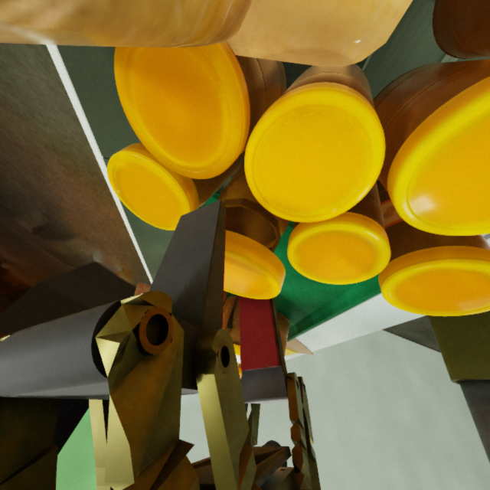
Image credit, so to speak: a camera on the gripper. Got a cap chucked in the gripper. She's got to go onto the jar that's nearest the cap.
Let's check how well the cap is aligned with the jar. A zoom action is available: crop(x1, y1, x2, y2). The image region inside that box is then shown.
crop(160, 150, 340, 330)
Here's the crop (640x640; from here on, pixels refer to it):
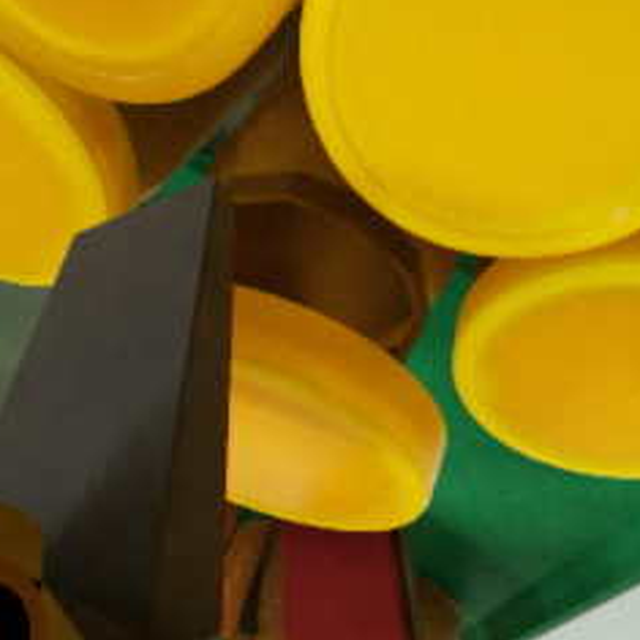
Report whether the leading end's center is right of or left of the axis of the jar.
Right
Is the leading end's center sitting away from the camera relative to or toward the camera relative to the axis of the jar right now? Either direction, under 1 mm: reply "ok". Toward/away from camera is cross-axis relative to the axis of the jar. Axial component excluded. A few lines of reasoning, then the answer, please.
Leading end at [267, 397], jar at [291, 304]
Gap along the axis ≈ 26.6 mm
Pushed straight on, it lands at [313, 291]
Its miss has a component of 21.4 px toward the camera
Scale that way ≈ 3.51 px/mm
Offset = 21.4 / 3.51 = 6.1 mm
Final answer: Toward
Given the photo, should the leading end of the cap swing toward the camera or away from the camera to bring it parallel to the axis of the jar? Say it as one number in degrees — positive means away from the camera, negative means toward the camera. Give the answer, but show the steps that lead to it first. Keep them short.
If it were straight, the cap would be seen about 56° from end-on
It's seen about 65° from end-on
Its tail end leans 65 - 56 = 9° away from the camera, so its leading end points toward the camera
Final answer: 9
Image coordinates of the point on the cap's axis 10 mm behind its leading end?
[245, 451]
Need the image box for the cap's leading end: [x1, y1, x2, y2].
[103, 278, 446, 481]
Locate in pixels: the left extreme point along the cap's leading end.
[102, 327]
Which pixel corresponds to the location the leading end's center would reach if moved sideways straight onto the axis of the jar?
[243, 408]
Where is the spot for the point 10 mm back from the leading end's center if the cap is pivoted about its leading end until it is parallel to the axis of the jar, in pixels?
[246, 447]
